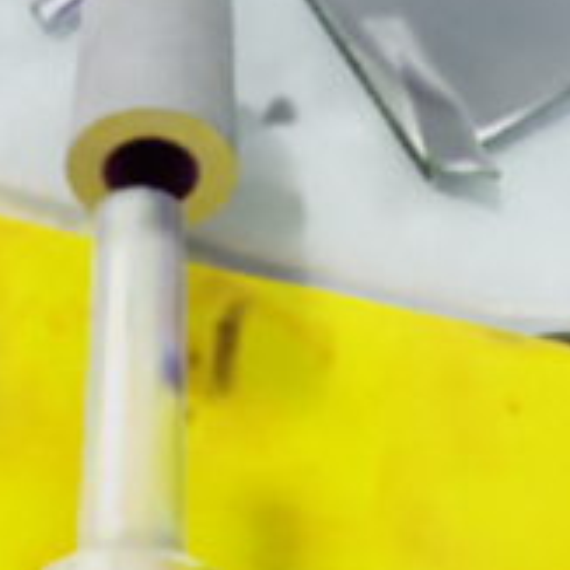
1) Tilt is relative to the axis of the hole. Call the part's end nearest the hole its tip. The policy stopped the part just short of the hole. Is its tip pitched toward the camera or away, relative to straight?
Its tip is pitched toward the camera.
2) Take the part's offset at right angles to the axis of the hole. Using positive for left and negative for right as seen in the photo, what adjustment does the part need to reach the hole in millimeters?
-1 mm
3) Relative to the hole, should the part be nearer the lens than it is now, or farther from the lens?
Farther
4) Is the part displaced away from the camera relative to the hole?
No
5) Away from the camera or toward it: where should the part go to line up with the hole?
Away from it
